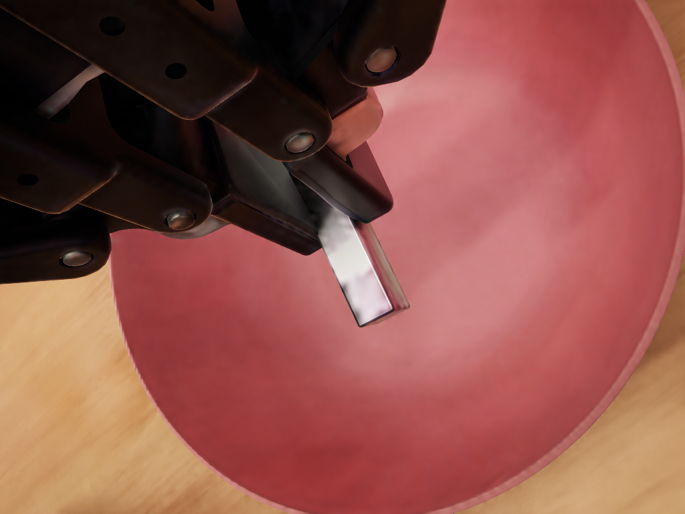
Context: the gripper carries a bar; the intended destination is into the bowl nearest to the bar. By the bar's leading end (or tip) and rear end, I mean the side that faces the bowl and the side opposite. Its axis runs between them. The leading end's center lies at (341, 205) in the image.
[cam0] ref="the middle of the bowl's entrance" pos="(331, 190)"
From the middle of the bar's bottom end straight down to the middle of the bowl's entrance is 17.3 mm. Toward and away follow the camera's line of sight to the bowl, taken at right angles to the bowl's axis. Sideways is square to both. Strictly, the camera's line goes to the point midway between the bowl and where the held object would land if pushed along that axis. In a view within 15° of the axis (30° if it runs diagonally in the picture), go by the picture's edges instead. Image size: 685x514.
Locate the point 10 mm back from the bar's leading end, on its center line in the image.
(323, 202)
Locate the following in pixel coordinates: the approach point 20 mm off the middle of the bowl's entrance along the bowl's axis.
(291, 171)
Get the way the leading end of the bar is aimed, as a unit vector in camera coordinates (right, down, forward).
[0.40, 0.01, 0.91]
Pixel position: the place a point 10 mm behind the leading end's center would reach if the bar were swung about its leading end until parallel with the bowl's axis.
(320, 196)
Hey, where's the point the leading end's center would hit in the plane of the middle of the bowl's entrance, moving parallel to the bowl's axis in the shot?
(373, 219)
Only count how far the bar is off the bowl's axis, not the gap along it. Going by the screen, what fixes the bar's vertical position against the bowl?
Bring it higher
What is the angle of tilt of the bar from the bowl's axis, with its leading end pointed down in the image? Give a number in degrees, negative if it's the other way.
-5
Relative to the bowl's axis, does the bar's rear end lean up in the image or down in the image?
Down
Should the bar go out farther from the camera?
Yes
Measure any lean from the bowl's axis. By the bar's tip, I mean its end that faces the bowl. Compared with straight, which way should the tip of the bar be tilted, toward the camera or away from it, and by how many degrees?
Toward the camera, 7°
